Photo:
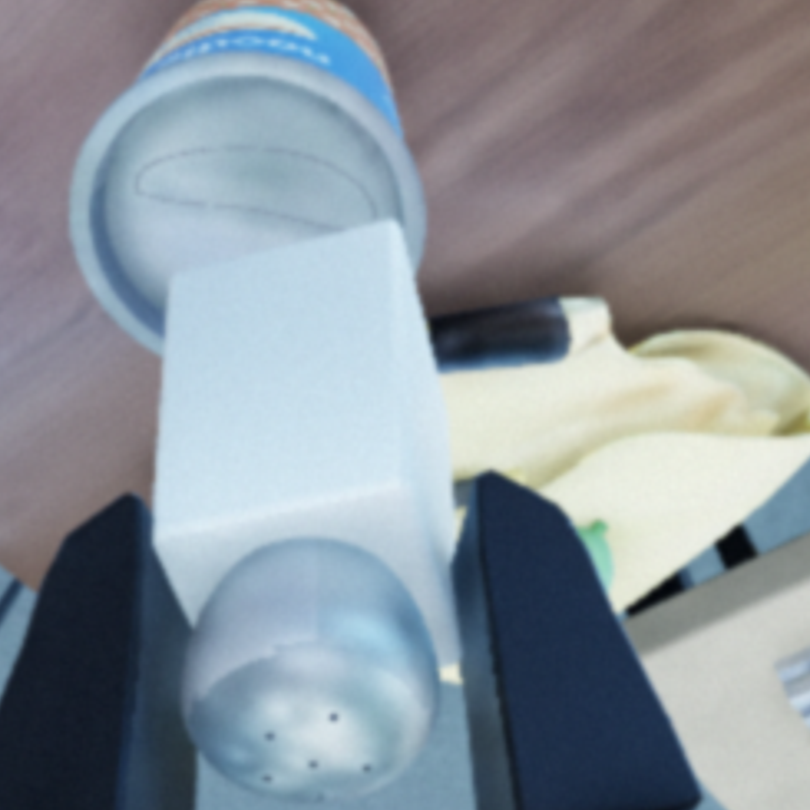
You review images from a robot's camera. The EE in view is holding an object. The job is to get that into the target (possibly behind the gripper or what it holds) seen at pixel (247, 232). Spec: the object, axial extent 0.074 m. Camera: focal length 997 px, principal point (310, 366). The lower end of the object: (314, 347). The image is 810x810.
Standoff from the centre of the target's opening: 38.7 mm
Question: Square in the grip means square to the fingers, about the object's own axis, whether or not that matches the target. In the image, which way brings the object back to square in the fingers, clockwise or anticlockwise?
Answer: clockwise
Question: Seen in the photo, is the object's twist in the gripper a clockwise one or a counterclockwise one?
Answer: It's a counterclockwise twist.
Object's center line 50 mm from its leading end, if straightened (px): (309, 579)
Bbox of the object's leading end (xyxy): [167, 213, 448, 461]
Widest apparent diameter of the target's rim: 315 px
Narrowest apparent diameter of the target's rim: 285 px
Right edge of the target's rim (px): (402, 246)
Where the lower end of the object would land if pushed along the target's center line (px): (316, 239)
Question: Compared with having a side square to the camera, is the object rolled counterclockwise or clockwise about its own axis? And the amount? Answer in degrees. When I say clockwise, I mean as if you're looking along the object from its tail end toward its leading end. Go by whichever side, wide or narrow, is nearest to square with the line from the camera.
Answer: Counterclockwise, 16°
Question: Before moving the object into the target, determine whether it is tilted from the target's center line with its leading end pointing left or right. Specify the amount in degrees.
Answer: 0°
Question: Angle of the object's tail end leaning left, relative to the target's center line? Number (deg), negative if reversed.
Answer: 0
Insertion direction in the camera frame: [0.01, -0.54, 0.84]
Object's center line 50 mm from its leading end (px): (312, 577)
